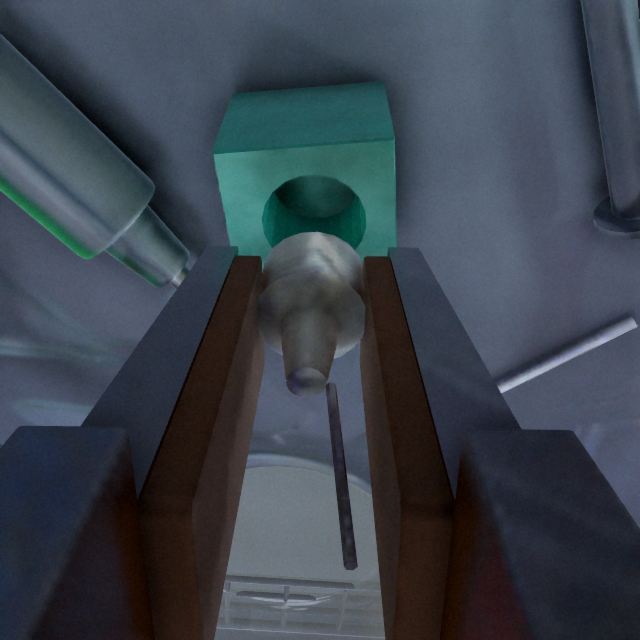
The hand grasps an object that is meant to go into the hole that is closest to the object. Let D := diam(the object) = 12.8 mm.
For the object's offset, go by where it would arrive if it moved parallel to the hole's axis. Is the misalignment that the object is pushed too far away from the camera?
No
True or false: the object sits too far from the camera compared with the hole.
False
